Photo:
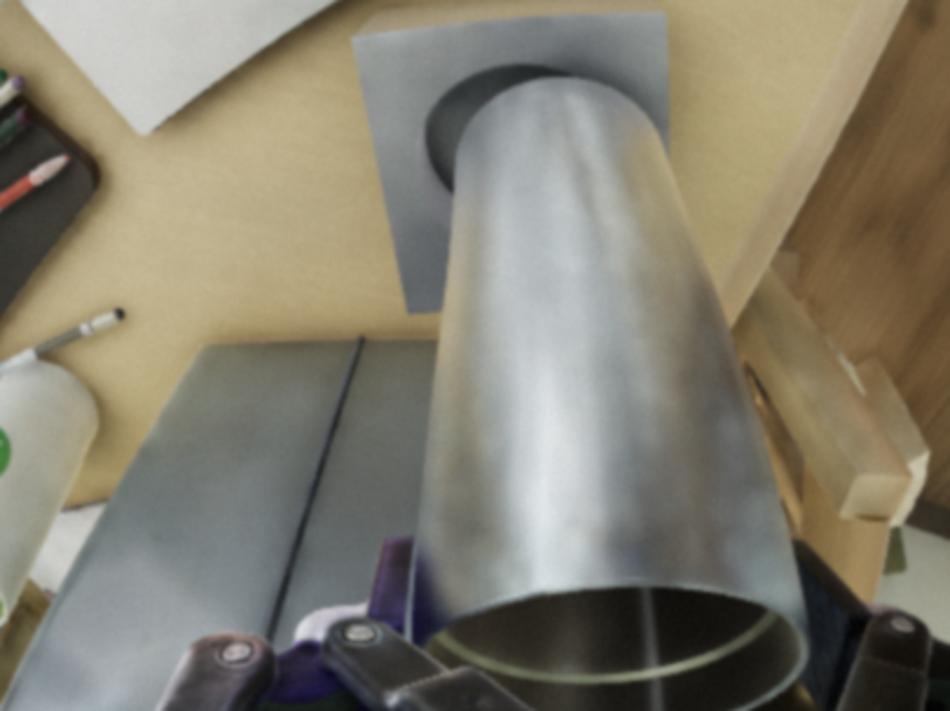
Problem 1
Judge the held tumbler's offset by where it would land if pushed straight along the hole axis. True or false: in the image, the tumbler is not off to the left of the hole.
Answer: True

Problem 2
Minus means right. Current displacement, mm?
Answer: -13.2 mm

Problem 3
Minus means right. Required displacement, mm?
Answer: 13.2 mm

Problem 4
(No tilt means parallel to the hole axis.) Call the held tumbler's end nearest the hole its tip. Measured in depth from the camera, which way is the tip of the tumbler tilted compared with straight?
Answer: Toward the camera
